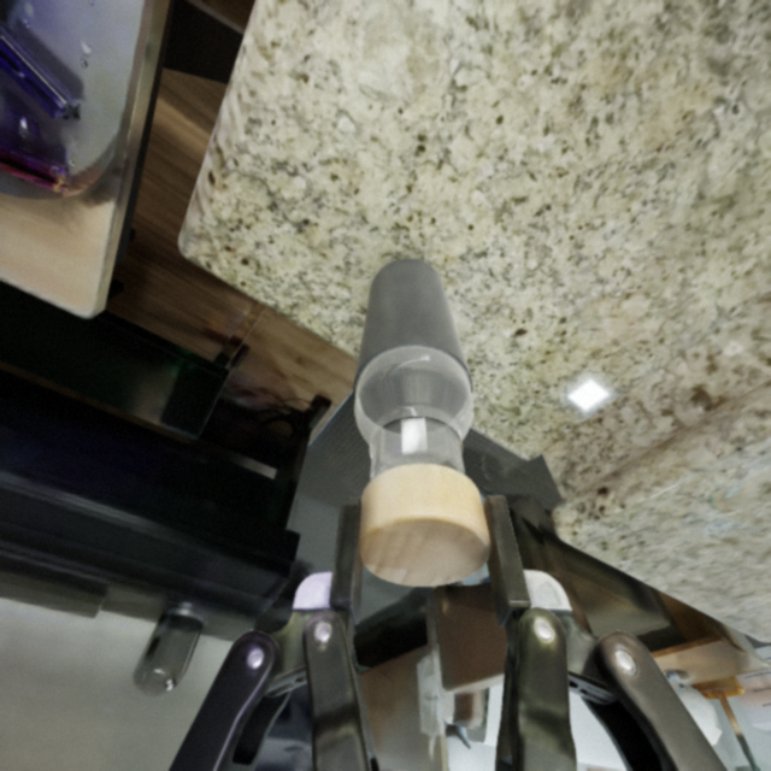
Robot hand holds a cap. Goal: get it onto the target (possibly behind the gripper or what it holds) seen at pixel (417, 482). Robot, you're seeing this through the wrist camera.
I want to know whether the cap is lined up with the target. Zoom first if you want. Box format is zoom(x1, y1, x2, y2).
zoom(320, 390, 530, 600)
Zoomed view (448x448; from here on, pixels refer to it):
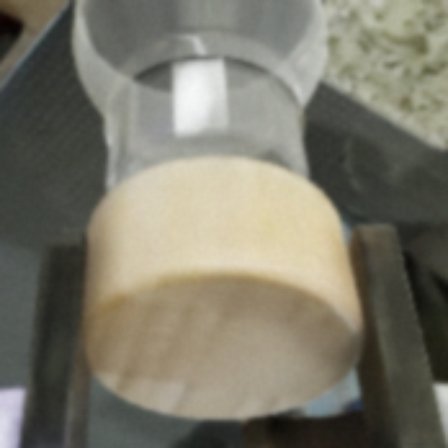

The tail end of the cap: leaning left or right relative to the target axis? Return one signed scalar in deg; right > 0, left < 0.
0.3

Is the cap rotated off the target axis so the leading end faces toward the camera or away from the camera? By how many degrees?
away, 0.7°

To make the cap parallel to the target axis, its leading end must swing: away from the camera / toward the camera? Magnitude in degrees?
toward, 0.7°

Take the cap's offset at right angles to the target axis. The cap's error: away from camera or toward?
Toward the camera.

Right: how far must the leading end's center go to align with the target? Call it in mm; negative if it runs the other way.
-0.5

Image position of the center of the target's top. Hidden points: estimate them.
(207, 197)

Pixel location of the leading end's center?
(212, 239)

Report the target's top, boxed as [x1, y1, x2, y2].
[107, 128, 309, 257]

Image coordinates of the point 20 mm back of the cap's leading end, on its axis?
(219, 337)

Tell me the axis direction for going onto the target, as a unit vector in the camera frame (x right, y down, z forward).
[0.03, -0.59, 0.81]

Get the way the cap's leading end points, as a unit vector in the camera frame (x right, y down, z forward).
[0.02, -0.58, 0.81]

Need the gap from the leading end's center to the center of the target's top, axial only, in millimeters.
12.1 mm

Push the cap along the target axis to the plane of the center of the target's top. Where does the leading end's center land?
(209, 189)

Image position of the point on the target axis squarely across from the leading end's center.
(210, 247)
